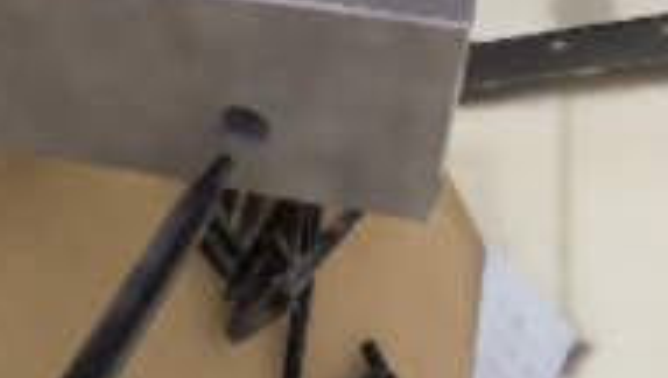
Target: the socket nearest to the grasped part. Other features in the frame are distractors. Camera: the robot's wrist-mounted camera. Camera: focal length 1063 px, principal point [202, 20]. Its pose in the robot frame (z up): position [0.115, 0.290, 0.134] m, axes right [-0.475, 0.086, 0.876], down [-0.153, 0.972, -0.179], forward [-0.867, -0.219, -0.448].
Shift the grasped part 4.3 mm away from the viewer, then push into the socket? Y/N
No. That move goes the wrong way. Tilt the grasped part's back end 14° to the right and 9° toward the viewer, pivoting on its leading end. Move the grasped part 4.3 mm toward the viewer. Then slide it straight in.

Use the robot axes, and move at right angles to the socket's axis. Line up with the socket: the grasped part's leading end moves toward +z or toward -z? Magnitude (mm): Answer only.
+z, 2.9 mm

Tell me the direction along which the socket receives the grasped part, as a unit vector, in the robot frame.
[-0.63, -0.78, 0.00]

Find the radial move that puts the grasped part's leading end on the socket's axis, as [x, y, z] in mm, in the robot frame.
[2.5, -2.0, 2.9]

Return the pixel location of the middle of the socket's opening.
[241, 127]

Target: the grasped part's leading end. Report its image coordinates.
[227, 157]

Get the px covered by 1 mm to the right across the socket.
8.7

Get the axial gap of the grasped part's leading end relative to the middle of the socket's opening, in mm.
1.3 mm

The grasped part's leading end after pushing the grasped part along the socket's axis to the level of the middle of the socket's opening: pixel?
[230, 149]

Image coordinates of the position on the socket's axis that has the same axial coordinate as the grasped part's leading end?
[238, 135]

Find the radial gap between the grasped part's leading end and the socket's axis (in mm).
4.3 mm
